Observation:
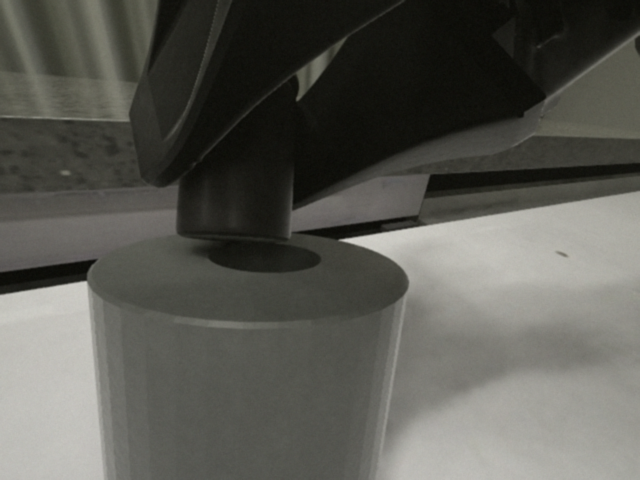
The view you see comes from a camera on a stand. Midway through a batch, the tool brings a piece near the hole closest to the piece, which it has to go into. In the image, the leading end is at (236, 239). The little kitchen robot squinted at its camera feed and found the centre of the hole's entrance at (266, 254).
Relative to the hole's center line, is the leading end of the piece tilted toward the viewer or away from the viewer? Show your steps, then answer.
If it were straight, the piece would be seen about 78° from end-on
It's seen about 93° from end-on
Its tail end leans 93 - 78 = 15° away from the viewer, so its leading end points toward the viewer
Final answer: Toward

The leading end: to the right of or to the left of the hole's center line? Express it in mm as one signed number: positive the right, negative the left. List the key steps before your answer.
Leading end at (236, 239), hole at (266, 254)
Gap along the axis ≈ 3.4 mm
Pushed straight in, it lands at (235, 252)
Its miss has a component of 31.2 px to the left
Scale that way ≈ 3.97 px/mm
Offset = 31.2 / 3.97 = 7.9 mm
Final answer: -7.9
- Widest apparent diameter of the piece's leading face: 115 px
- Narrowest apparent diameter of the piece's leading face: 7 px
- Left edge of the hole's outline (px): (208, 253)
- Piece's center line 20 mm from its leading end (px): (240, 163)
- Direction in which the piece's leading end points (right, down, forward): [-0.04, 1.00, -0.07]
